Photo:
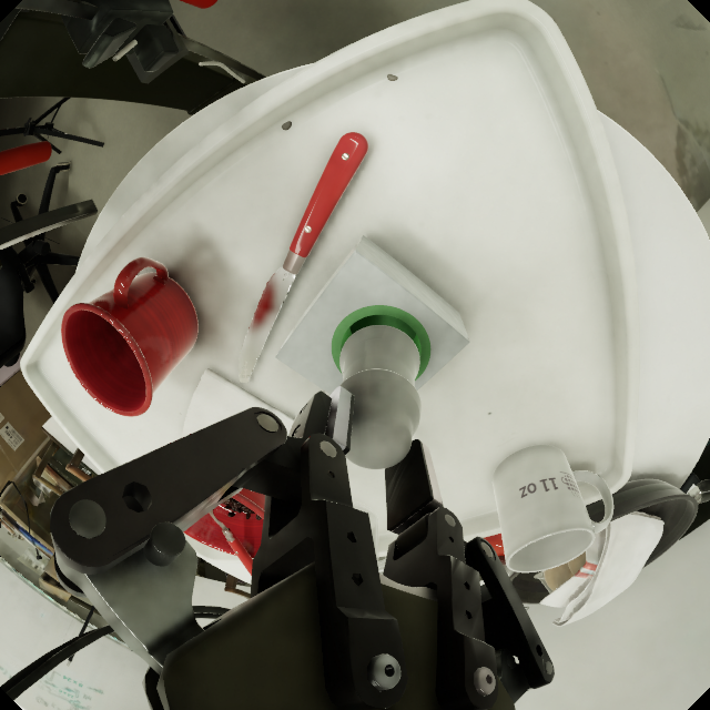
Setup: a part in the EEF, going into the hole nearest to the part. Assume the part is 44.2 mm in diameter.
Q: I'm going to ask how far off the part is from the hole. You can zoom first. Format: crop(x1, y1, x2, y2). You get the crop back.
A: crop(250, 270, 490, 510)
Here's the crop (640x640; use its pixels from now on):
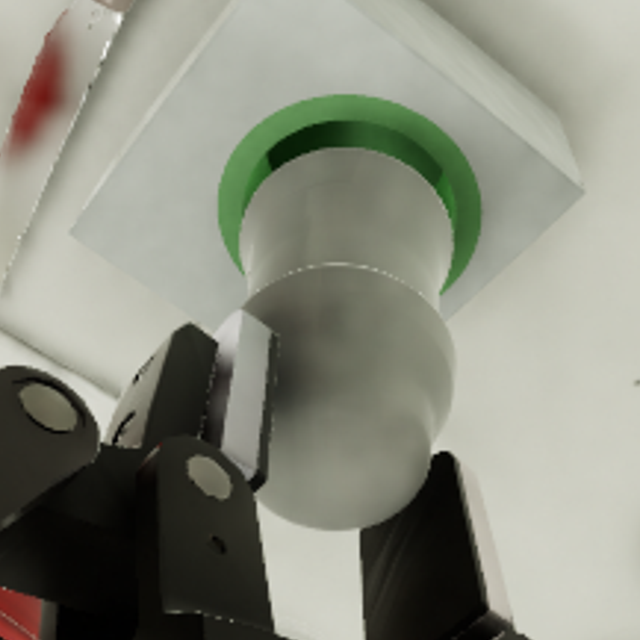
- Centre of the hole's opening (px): (348, 218)
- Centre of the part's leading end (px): (346, 244)
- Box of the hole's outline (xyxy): [243, 120, 455, 305]
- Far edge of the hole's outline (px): (339, 304)
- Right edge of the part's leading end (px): (450, 254)
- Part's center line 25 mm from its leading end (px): (342, 306)
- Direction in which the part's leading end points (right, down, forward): [0.09, -0.44, 0.89]
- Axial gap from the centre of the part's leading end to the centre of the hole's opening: 12.2 mm

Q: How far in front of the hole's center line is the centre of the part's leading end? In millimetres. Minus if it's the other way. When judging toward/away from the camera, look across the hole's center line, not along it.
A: 0.7

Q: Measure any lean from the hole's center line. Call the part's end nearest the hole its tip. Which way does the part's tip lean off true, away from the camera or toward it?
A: Away

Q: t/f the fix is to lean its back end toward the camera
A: false

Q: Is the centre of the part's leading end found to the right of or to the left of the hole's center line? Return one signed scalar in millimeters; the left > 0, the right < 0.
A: -0.1

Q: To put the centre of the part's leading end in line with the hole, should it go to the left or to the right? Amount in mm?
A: 0.1 mm left
